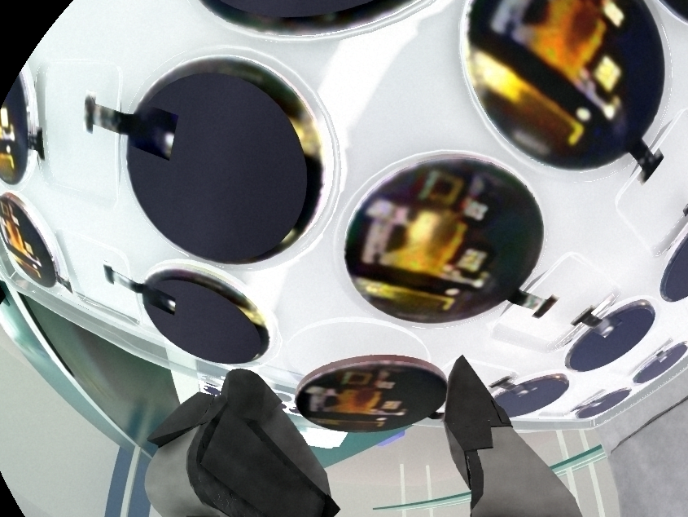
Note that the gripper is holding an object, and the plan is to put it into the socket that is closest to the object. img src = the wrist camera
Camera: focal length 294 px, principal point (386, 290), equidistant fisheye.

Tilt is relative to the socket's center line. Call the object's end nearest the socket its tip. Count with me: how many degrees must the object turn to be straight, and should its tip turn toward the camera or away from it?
3.3 degrees, toward the camera.
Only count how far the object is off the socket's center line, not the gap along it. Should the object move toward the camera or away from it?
away
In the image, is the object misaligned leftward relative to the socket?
No
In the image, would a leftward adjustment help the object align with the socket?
Yes
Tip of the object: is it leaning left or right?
Left.
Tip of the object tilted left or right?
Left
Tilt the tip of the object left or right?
Right
